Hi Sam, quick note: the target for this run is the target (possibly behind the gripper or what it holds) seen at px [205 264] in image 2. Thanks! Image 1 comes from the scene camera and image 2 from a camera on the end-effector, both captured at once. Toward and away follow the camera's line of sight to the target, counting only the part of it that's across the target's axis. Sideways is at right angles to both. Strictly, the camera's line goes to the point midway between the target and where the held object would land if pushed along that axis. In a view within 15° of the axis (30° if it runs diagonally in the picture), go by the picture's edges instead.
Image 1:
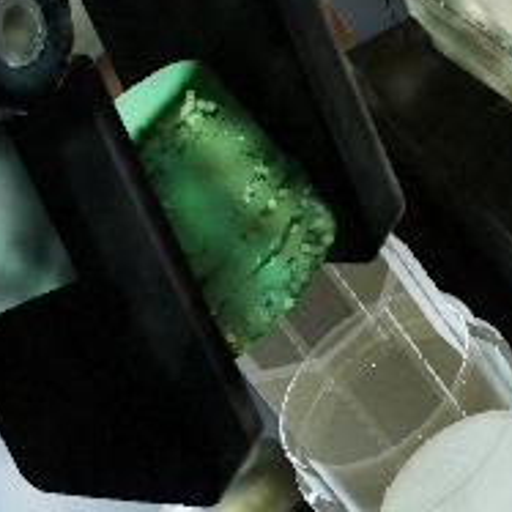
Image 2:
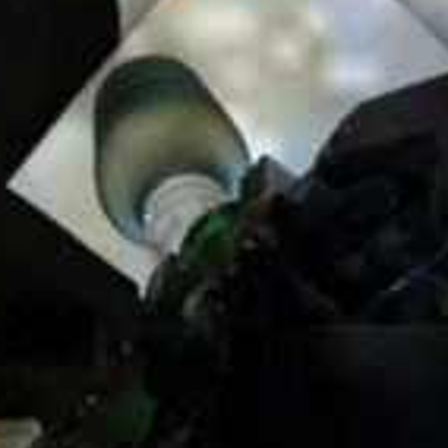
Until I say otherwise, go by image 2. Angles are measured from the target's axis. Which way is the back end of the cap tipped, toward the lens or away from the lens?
Away from the lens
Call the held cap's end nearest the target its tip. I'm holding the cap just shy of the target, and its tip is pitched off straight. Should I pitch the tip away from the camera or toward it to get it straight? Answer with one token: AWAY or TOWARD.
AWAY
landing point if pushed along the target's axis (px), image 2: (230, 234)
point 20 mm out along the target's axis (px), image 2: (220, 304)
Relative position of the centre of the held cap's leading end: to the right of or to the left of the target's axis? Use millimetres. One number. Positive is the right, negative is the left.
7.5
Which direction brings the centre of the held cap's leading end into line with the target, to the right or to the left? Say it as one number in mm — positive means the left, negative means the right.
7.5
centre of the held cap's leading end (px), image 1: (230, 305)
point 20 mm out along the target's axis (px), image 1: (202, 151)
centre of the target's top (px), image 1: (314, 298)
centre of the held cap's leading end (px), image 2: (237, 249)
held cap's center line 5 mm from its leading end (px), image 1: (195, 265)
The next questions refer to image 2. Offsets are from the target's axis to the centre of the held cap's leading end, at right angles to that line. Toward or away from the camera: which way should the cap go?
Away from the camera
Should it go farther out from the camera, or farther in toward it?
Farther out from the camera, 4.7 mm.
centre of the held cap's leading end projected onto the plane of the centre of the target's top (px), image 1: (282, 370)
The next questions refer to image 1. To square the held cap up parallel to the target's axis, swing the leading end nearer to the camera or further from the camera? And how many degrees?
further, 13°
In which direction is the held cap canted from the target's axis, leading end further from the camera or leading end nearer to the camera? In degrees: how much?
nearer, 13°
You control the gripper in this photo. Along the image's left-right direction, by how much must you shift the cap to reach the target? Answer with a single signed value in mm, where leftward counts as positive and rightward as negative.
-6.5 mm
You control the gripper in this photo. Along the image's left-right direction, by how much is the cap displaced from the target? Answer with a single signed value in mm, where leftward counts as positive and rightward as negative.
+6.5 mm
